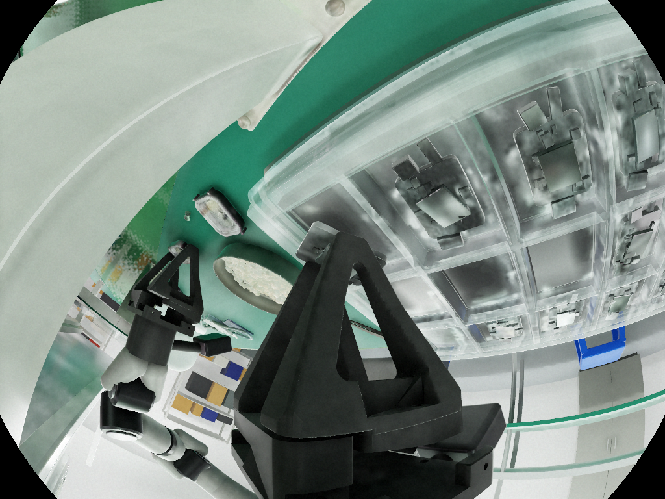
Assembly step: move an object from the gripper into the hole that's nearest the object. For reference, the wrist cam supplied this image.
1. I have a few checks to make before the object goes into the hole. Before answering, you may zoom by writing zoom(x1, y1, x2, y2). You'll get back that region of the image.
zoom(200, 150, 430, 380)
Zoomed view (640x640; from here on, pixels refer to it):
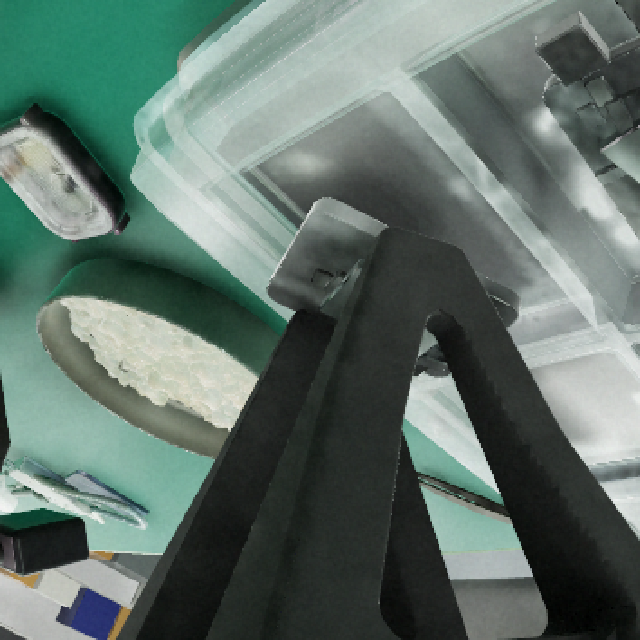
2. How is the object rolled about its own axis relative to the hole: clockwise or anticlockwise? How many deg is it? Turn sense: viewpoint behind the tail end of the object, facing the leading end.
anticlockwise, 24.1°
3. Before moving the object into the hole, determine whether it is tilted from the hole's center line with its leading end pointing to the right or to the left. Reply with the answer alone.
left
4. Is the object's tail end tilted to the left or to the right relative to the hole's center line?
right
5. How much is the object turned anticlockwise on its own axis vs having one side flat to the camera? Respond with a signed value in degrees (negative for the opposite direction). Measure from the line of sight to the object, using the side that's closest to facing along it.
-14.9
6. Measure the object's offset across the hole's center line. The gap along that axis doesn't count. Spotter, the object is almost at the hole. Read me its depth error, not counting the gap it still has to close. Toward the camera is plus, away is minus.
+2 mm
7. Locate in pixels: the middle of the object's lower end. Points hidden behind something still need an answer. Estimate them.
(390,290)
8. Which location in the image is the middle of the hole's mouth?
(404,262)
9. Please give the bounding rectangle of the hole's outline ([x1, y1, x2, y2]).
[208, 84, 596, 377]
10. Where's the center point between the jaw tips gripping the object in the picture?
(371,280)
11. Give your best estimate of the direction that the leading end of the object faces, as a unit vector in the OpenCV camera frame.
[0.26, -0.75, 0.60]
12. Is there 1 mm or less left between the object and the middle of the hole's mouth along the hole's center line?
no
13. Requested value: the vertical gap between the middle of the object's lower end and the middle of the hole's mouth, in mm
9 mm
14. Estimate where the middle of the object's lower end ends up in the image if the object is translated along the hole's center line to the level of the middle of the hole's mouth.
(403,253)
